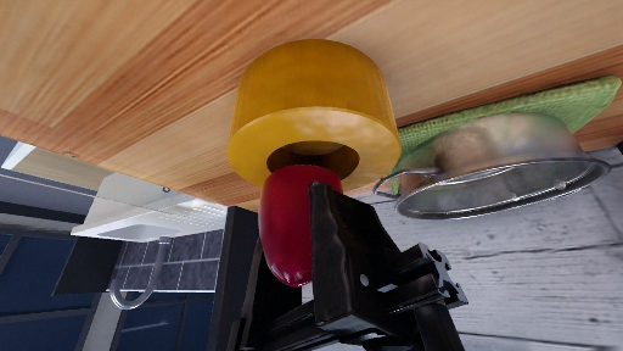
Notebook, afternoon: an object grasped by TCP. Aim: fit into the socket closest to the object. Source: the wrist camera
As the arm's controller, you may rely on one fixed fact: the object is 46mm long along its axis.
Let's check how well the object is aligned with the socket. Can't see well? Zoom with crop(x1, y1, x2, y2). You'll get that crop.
crop(210, 60, 430, 280)
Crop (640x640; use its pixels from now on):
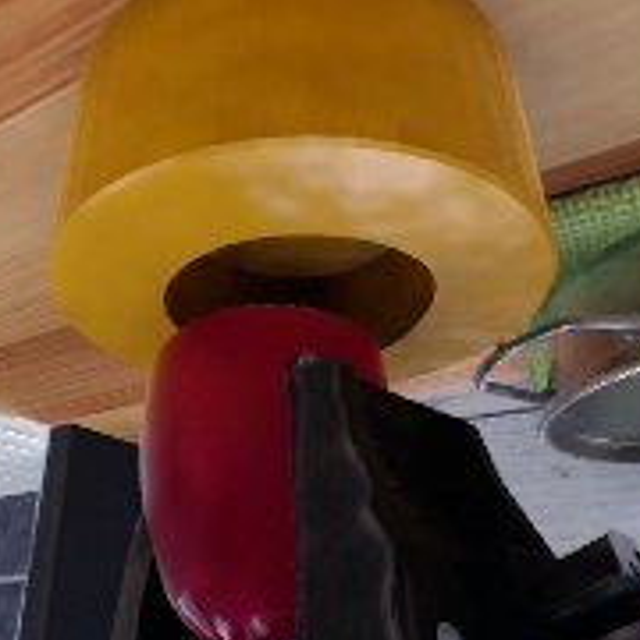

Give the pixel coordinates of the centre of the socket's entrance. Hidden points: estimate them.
(302, 311)

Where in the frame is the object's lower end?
(270, 391)

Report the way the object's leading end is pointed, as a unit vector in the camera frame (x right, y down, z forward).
[-0.05, -0.69, 0.72]

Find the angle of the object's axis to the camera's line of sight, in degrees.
49

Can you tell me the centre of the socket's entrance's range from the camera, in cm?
9.9 cm

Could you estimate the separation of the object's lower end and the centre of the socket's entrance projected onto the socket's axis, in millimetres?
7.5

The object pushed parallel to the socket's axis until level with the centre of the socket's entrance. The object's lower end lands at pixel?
(270, 352)

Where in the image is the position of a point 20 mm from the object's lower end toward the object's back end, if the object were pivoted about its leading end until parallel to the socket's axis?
(270, 505)

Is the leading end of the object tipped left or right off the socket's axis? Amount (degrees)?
1 deg left

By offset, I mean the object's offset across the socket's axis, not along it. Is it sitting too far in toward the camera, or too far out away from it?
Too far out away from it

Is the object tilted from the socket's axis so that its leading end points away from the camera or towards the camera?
Away

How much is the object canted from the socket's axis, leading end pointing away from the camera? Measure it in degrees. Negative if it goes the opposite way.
20
